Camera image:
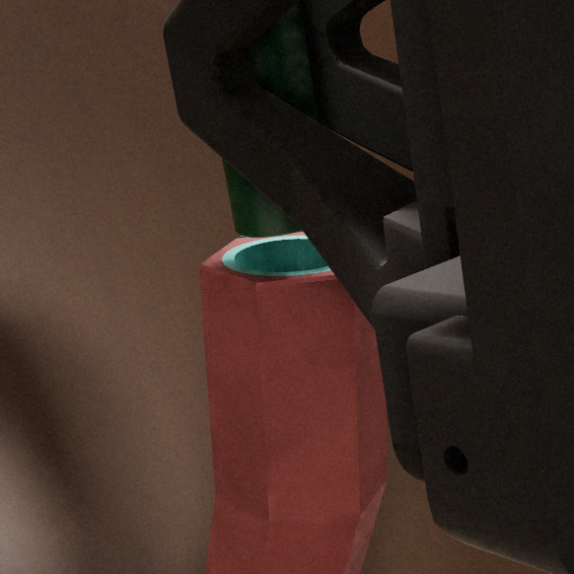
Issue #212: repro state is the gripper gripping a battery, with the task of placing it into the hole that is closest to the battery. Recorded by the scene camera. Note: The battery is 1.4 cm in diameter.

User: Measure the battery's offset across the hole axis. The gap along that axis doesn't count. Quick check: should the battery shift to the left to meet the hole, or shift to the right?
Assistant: It should shift to the right.

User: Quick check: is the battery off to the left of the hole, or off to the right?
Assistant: It's off to the left.

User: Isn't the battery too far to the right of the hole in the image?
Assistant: No

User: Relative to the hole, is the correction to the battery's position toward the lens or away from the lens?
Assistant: Away from the lens

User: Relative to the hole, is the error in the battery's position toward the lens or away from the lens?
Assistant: Toward the lens

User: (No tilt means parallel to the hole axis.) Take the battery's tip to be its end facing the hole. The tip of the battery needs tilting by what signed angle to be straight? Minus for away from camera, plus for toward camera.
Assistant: -3°

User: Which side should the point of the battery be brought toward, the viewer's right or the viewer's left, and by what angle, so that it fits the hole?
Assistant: The viewer's left, 7°
